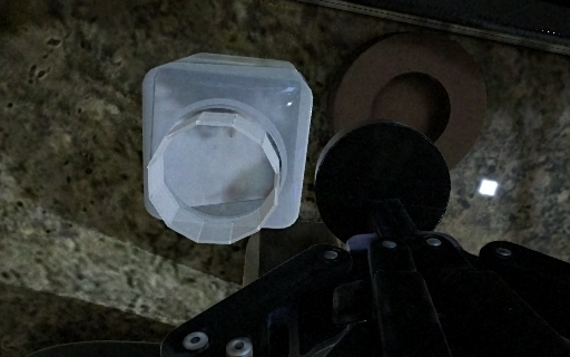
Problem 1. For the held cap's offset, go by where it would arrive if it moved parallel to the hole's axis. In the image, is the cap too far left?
Yes
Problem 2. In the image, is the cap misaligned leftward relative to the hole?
Yes
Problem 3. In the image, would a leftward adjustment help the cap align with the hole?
No
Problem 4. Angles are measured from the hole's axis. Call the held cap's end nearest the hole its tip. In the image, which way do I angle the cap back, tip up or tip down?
Tip up
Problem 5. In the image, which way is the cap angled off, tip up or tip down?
Tip down
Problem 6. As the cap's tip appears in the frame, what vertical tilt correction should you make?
Tip tilted up
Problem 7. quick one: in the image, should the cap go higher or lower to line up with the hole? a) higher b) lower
a
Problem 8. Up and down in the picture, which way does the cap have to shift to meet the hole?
Up
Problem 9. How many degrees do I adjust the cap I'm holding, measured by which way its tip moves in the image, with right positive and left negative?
-6°
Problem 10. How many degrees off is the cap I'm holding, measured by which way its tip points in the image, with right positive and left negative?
6°
